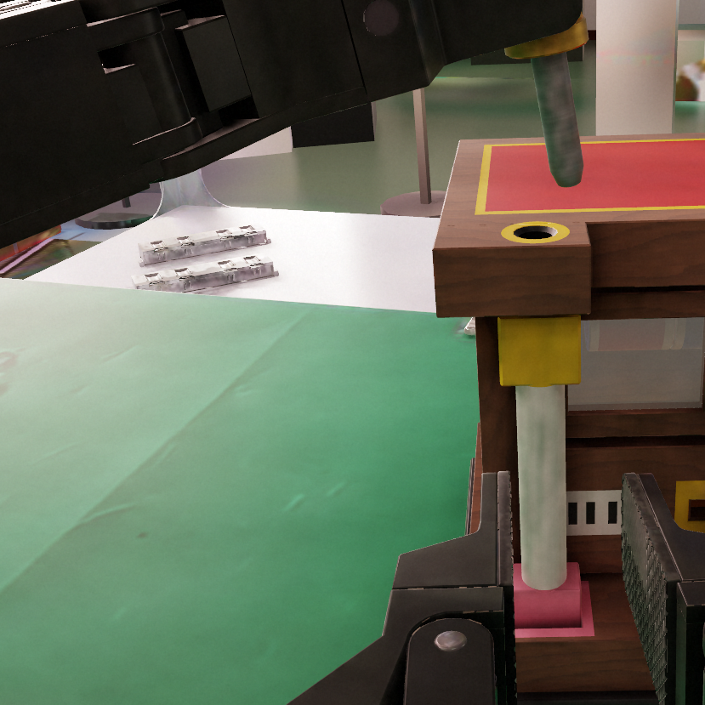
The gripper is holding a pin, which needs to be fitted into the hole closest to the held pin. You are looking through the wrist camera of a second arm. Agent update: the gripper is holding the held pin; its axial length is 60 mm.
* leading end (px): (569, 184)
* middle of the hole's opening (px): (535, 232)
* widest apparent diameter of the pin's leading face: 28 px
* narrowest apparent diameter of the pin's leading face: 9 px
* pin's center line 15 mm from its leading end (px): (555, 100)
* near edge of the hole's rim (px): (535, 238)
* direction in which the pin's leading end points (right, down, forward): [0.18, 0.89, 0.43]
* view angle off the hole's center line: 72 deg
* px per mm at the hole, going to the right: 5.3
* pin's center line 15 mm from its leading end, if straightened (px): (569, 98)
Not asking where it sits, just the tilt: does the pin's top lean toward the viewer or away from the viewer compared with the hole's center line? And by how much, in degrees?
toward, 3 deg
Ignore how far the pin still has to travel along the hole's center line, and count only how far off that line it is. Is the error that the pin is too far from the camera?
No
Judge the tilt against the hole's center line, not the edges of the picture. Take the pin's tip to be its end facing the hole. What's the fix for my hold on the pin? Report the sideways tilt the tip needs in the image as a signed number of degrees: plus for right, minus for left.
-9°
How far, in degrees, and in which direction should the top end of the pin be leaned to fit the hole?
9° to the right
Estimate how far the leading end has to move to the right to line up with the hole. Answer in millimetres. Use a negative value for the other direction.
-6.4
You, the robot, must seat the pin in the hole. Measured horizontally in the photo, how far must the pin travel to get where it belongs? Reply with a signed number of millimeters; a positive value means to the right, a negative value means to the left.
-6.4 mm
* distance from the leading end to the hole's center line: 10.5 mm
